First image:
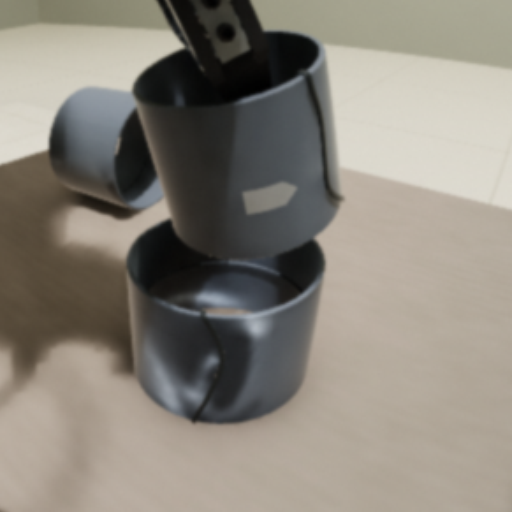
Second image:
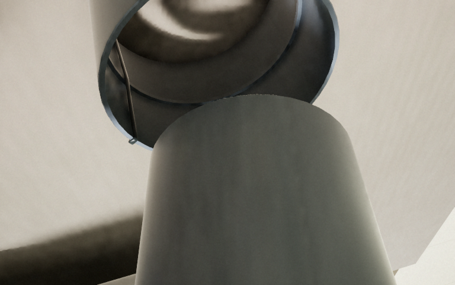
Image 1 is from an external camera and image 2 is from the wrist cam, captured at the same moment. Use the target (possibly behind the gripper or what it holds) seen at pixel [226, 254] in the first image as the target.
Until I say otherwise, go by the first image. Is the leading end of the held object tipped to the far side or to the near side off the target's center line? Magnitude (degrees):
far side, 9°
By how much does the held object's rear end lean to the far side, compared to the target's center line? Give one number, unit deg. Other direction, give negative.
-9
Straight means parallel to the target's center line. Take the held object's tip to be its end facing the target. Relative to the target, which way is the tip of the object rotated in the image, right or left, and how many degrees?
Right, 11 degrees
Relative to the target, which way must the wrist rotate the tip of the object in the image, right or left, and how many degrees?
Left, 11 degrees
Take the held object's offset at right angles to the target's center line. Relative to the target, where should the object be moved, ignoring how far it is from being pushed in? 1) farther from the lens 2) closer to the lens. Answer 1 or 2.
1
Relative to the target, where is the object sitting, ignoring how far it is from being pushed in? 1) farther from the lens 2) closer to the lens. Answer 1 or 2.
2
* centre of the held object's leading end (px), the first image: (258, 204)
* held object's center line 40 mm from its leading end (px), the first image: (240, 116)
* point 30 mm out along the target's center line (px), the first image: (227, 194)
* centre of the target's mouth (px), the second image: (225, 79)
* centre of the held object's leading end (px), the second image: (251, 168)
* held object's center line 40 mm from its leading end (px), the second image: (261, 277)
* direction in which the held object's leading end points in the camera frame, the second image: [-0.03, -0.73, 0.68]
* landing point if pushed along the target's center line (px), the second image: (228, 108)
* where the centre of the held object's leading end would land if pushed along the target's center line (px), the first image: (254, 266)
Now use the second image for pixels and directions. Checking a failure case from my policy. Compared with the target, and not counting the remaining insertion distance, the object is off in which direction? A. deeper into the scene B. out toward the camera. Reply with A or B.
A
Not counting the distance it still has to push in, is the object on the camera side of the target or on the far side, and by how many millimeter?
On the far side, 15.2 mm.
